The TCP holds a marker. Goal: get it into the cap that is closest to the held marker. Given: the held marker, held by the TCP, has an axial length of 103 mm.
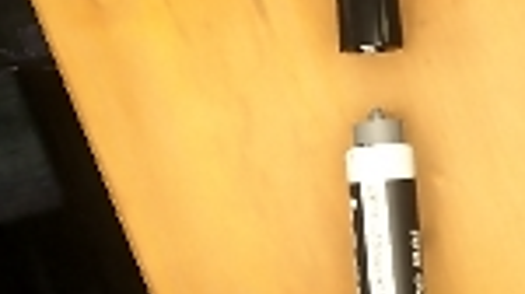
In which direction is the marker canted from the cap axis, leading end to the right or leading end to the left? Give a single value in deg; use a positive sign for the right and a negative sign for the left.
-0.1
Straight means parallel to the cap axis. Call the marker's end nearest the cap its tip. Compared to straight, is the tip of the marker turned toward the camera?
No
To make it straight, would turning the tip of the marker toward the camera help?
Yes
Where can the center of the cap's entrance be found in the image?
[372, 50]
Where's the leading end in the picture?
[376, 107]
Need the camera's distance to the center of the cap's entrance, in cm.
18.8 cm
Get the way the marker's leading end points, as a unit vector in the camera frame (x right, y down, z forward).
[-0.09, -1.00, 0.04]
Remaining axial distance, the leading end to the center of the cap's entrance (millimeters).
15 mm
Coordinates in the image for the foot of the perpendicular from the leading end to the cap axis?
[377, 107]
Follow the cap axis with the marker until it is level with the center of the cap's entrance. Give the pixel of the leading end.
[371, 50]
